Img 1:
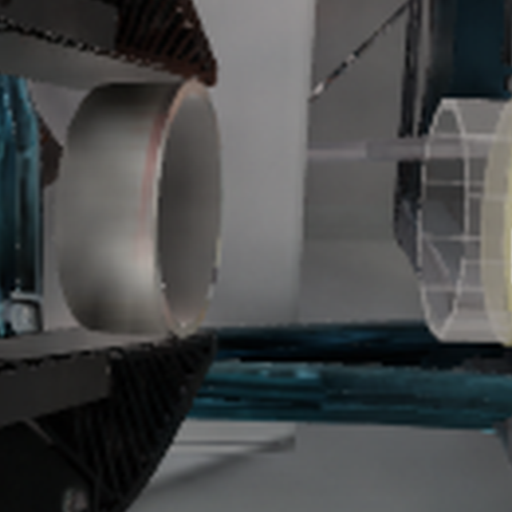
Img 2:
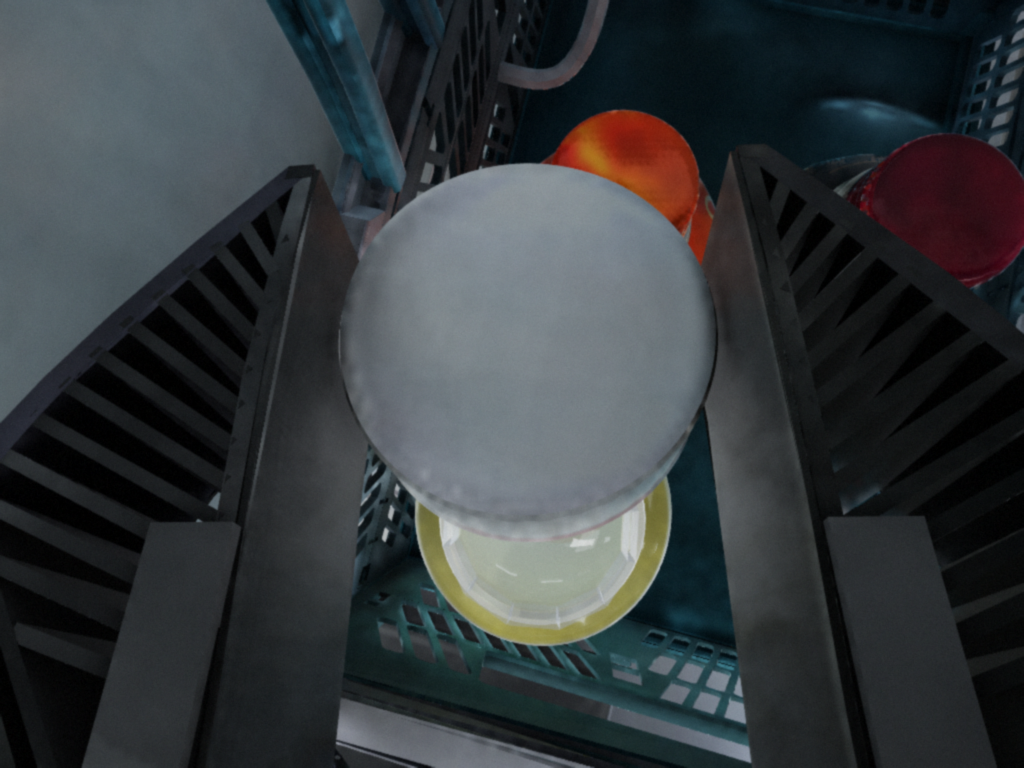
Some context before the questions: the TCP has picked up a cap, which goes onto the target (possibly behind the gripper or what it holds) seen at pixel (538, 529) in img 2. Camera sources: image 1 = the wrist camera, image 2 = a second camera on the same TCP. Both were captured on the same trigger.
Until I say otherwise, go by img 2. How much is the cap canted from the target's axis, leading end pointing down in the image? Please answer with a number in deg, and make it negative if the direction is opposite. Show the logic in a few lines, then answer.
Leading end at (531, 377)
10 mm back along its center line: (528, 344)
If it were straight, that would be at (527, 368)
The difference has a component of 24.8 px up in the image
At about 9.2 px/mm, that's 24.8 / 9.2 = 2.7 mm
Its back end leans asin(2.7 / 10) = 16° that way, so its leading end points down in the image
Answer: 16
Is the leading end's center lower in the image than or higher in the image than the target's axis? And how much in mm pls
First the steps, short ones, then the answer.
Leading end at (531, 377), target at (538, 529)
Gap along the axis ≈ 34.4 mm
Pushed straight on, it lands at (539, 395)
Its miss has a component of 133.6 px up in the image
Scale that way ≈ 5.84 px/mm
Offset = 133.6 / 5.84 = 22.9 mm
Answer: Higher, 22.9 mm
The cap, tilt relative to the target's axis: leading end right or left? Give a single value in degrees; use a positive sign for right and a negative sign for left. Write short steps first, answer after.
Leading end at (531, 377)
10 mm back along its center line: (528, 344)
If it were straight, that would be at (527, 368)
The difference has a component of 0.5 px right
At about 9.26 px/mm, that's 0.5 / 9.26 = 0.1 mm
Its back end leans asin(0.1 / 10) = 1° that way, so its leading end points left
Answer: -1
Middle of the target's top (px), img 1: (440, 218)
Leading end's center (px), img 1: (192, 209)
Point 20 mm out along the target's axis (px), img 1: (296, 215)
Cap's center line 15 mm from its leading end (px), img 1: (101, 207)
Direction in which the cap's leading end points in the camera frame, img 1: [1.00, 0.04, 0.04]
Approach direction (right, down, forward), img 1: [0.95, 0.01, 0.30]
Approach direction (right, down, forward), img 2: [0.07, 0.08, 0.99]
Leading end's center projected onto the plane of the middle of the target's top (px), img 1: (411, 215)
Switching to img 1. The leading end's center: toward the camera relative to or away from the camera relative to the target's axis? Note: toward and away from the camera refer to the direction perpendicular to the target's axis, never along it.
Away
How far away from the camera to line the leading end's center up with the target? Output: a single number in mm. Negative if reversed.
-22.9
